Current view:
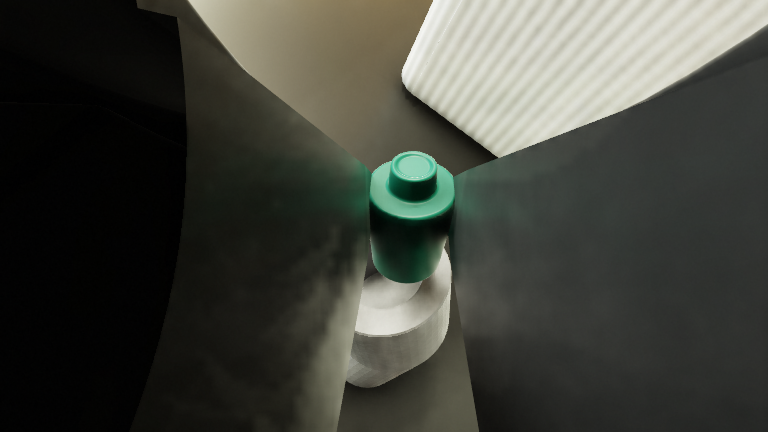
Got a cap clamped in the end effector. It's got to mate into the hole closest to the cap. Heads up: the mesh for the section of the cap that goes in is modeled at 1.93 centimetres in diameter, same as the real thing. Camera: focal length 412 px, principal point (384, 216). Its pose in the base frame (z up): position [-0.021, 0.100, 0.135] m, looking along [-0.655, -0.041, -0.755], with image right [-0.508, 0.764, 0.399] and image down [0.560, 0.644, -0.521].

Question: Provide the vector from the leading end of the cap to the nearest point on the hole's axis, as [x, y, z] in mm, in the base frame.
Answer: [2.7, -5.0, -3.2]

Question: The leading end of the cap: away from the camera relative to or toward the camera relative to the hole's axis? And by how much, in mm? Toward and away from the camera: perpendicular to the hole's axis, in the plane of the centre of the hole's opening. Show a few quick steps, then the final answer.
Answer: Leading end at (406, 256), hole at (383, 271)
Gap along the axis ≈ 7.5 mm
Pushed straight in, it lands at (407, 271)
Its miss has a component of 4.2 px toward the camera
Scale that way ≈ 3.25 px/mm
Offset = 4.2 / 3.25 = 1.3 mm
Answer: toward, 1.3 mm

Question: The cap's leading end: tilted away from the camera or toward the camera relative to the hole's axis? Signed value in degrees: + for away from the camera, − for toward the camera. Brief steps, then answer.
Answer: Leading end at (406, 256)
20 mm back along its center line: (409, 199)
If it were straight, that would be at (400, 206)
The difference has a component of 5.9 px away from the camera
At about 3.57 px/mm, that's 5.9 / 3.57 = 1.7 mm
Its tail end leans asin(1.7 / 20) = 5° that way, so its leading end points toward the camera
Answer: -5

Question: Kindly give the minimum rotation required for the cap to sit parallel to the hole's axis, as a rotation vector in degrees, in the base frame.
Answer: [2, 7, 3]

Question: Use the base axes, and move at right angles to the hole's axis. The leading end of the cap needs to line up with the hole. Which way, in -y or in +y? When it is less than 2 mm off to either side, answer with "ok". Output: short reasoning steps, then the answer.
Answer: Move right ≈ -6.4 mm, along [-0.58, 0.66, 0.48]
Move away from the camera ≈ 1.3 mm, along [-0.78, -0.61, -0.11]
y: -6.4 × 0.66 + 1.3 × -0.61 = -5.0 mm
Answer: -y

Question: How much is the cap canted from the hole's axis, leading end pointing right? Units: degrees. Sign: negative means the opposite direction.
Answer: -6

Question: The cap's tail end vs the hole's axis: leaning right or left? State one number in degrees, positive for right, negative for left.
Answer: 6
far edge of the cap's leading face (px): (401, 231)
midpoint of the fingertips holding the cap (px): (407, 193)
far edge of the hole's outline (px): (378, 238)
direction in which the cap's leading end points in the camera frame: [0.00, 0.69, 0.72]
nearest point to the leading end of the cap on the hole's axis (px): (380, 256)
